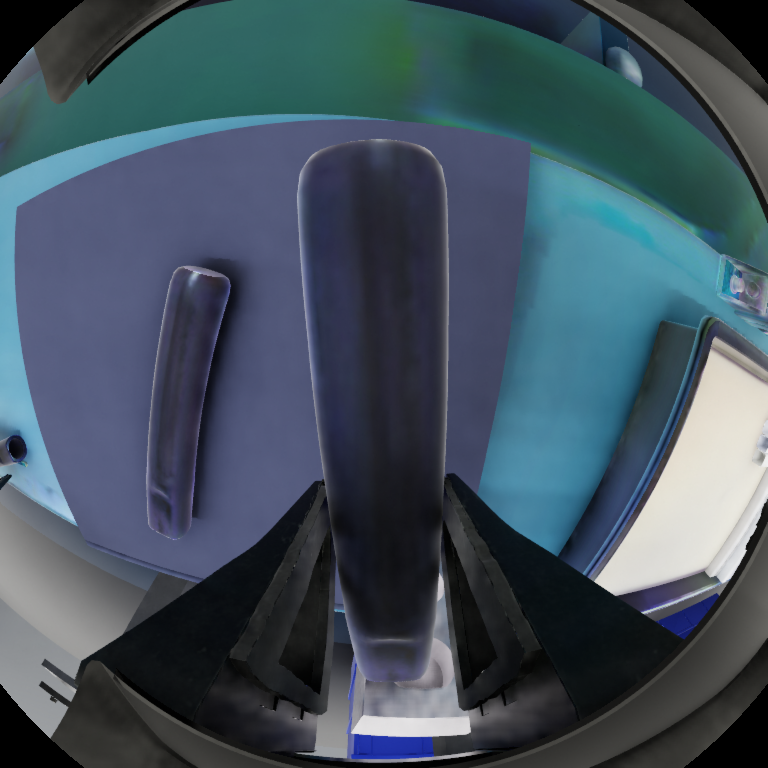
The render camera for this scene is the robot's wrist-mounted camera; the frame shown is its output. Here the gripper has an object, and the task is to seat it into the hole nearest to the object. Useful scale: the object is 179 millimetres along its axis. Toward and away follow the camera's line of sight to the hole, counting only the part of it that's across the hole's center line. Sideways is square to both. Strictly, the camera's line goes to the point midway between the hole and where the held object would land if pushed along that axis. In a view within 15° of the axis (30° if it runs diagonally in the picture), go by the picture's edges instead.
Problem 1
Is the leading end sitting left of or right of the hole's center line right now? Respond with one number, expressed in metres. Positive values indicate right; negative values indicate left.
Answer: -0.0129
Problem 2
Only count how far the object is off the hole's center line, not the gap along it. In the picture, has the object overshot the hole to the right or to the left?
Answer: It has overshot to the left.
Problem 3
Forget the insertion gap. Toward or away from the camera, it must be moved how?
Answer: Away from the camera
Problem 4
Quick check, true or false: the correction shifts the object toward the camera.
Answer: False
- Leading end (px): x=393, y=656
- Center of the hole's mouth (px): x=421, y=663
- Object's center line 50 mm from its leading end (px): x=390, y=598
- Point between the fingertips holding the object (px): x=385, y=494
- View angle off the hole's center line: 29 degrees
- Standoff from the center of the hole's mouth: 0.0079 m
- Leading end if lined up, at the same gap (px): x=425, y=656
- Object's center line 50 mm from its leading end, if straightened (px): x=422, y=599
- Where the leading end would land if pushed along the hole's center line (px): x=389, y=663
